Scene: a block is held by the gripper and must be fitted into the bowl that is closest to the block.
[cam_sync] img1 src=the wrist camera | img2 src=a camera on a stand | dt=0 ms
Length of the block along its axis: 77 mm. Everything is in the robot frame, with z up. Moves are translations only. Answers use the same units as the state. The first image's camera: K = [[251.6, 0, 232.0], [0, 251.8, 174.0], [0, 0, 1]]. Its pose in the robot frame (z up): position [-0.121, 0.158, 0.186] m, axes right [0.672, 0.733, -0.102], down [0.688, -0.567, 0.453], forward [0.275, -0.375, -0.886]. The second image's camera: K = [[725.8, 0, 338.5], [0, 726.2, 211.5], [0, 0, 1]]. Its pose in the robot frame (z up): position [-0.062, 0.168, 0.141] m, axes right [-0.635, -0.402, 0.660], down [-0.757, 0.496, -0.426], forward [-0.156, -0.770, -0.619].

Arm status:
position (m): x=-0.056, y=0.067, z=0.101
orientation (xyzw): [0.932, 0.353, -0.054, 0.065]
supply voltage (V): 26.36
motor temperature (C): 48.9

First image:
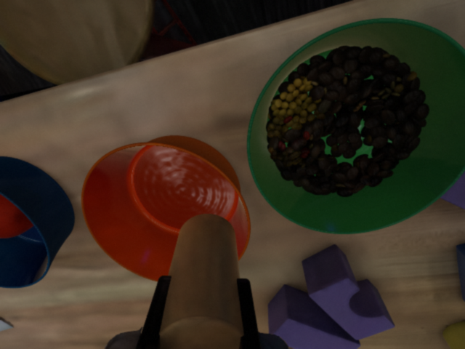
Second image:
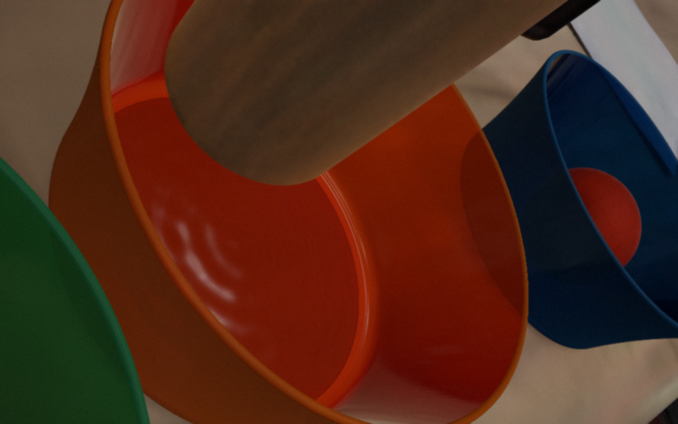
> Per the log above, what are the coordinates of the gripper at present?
x=-0.056, y=0.067, z=0.101
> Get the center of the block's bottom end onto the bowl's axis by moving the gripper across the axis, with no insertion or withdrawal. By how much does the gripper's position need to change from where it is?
x=-0.024, y=-0.021, z=0.000
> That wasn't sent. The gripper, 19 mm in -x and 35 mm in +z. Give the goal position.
x=-0.075, y=0.067, z=0.136
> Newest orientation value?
[0.932, 0.353, -0.054, 0.065]
